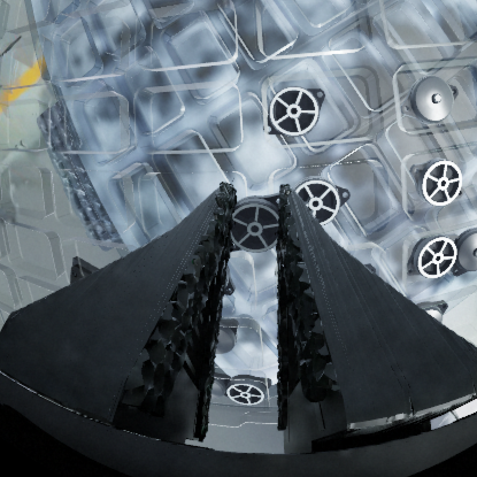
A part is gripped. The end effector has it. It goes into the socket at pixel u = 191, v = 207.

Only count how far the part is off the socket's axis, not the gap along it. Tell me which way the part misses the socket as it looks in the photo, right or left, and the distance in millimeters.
Right, 24.8 millimeters
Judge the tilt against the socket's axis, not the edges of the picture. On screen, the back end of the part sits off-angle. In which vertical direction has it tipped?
Down
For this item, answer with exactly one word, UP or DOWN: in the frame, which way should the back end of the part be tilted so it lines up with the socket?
UP
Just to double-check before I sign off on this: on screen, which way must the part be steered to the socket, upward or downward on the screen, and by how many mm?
Upward, 2.4 mm
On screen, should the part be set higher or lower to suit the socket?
higher
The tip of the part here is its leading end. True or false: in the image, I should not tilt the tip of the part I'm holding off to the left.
True
